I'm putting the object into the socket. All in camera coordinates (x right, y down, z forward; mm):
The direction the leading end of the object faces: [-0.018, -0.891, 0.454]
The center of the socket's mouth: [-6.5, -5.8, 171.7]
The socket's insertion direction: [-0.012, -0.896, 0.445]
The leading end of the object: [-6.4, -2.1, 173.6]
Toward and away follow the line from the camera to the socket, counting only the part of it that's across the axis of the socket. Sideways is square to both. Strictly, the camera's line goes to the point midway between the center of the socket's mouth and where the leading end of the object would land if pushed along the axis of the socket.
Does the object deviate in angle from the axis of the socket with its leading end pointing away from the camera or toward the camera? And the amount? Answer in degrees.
away, 0.6°
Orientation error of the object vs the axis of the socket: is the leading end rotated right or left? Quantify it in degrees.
left, 0.3°
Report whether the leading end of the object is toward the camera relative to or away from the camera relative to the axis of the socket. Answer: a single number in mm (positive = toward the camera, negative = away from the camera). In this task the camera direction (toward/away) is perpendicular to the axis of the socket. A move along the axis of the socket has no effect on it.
-3
